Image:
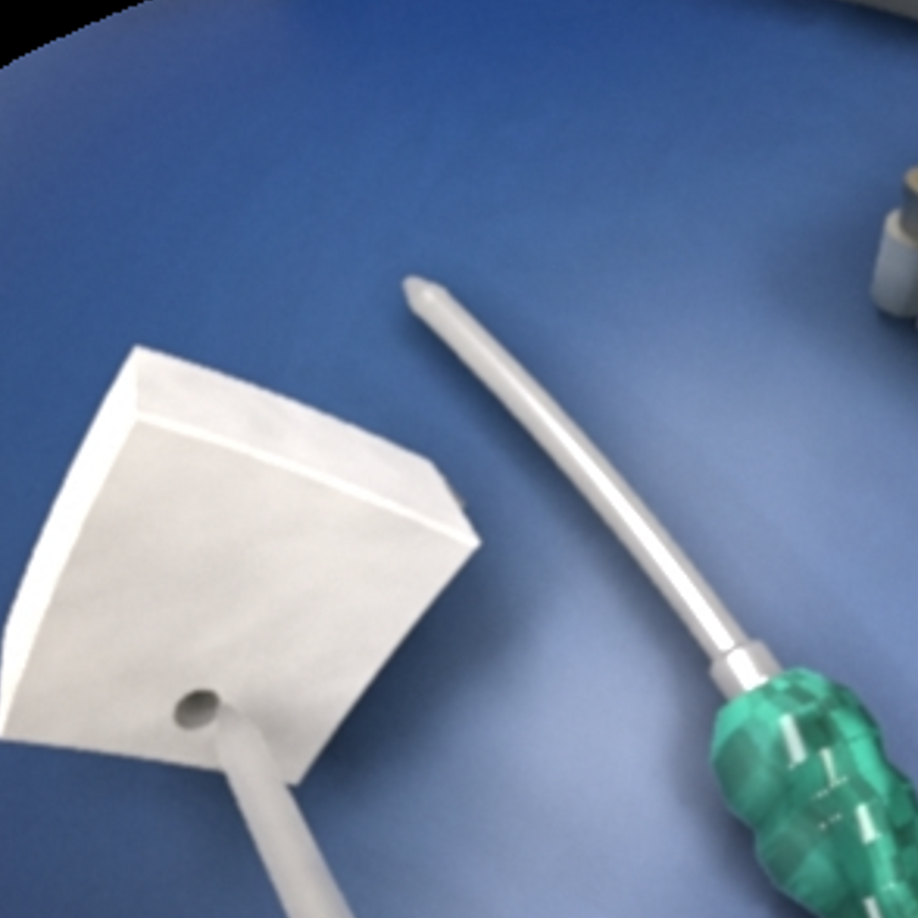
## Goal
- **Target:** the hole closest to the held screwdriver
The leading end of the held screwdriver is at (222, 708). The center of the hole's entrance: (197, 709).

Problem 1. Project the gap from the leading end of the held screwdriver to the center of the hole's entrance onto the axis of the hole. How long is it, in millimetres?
1.5 mm

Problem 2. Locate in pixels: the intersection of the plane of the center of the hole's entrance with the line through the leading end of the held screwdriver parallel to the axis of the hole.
(221, 702)

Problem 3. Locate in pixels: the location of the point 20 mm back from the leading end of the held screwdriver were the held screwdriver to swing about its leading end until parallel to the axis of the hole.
(242, 808)

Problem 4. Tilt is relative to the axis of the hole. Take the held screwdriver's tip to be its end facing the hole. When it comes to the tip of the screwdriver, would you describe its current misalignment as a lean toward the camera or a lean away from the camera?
Away

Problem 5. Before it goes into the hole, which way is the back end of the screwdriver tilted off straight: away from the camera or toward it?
The back end is tilted 10° toward the camera.

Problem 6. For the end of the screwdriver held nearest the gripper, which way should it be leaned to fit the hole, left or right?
left

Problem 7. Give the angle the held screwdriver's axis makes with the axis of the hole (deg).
12
